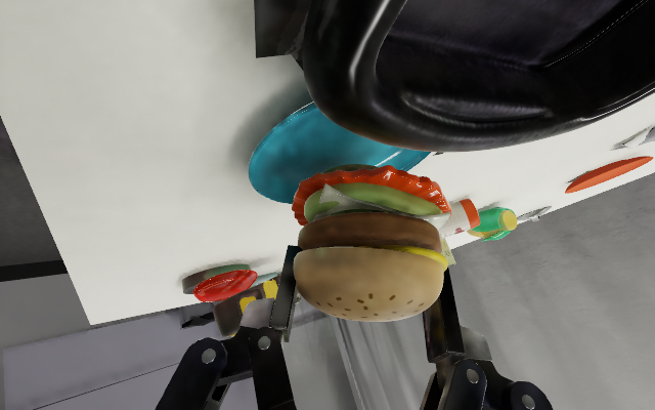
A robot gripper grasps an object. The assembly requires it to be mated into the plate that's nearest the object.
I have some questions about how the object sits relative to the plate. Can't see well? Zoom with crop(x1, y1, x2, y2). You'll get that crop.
crop(180, 20, 560, 400)
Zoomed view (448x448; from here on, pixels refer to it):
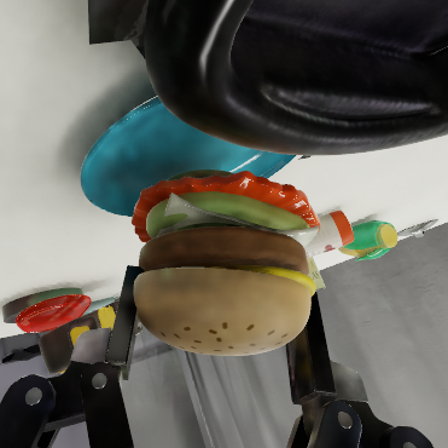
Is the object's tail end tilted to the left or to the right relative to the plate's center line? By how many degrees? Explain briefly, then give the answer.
Leading end at (208, 195)
50 mm back along its center line: (205, 308)
If it were straight, that would be at (247, 305)
The difference has a component of 39.5 px to the left
At about 2.54 px/mm, that's 39.5 / 2.54 = 15.6 mm
Its tail end leans asin(15.6 / 50) = 18° that way, so its leading end points to the right
Final answer: left, 18°
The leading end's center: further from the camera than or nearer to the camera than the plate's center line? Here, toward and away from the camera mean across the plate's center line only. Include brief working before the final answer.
Leading end at (208, 195), plate at (201, 167)
Gap along the axis ≈ 7.9 mm
Pushed straight in, it lands at (203, 180)
Its miss has a component of 13.1 px further from the camera
Scale that way ≈ 0.98 px/mm
Offset = 13.1 / 0.98 = 13.4 mm
Final answer: further
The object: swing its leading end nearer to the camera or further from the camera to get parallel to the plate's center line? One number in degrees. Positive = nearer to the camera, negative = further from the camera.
10
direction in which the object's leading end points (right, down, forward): [0.07, -0.90, 0.43]
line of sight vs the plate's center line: 63°
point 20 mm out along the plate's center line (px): (216, 209)
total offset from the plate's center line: 13.3 mm
